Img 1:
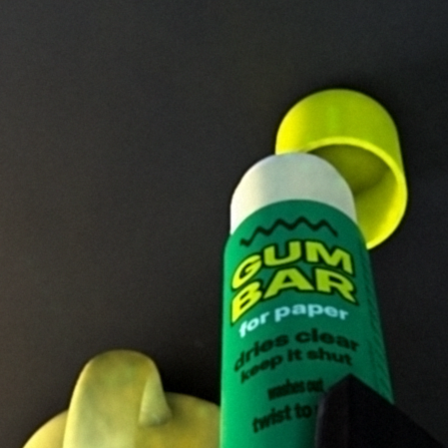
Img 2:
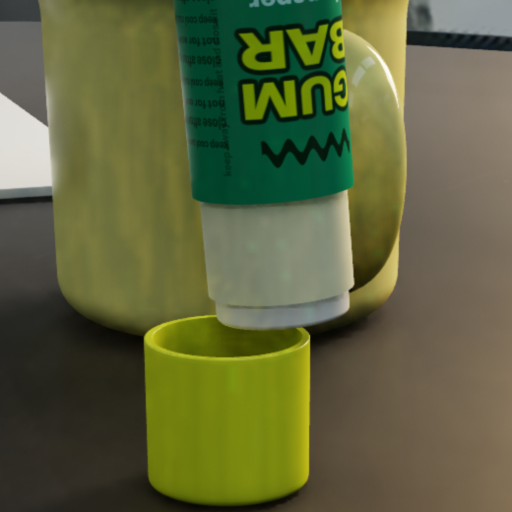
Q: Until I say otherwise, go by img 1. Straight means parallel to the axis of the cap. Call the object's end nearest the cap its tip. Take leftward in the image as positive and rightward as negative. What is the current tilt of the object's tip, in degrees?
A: 3.3°
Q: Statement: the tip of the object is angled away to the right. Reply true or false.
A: false
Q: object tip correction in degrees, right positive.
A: 3.3
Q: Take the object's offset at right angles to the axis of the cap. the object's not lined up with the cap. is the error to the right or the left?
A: to the left
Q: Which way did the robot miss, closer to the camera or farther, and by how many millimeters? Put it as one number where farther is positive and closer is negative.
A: -1.7 mm
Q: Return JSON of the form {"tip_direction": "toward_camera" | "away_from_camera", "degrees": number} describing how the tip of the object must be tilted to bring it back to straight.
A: {"tip_direction": "away_from_camera", "degrees": 3.5}
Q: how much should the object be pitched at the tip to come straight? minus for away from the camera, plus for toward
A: -3.5°
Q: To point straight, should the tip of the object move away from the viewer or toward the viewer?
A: away
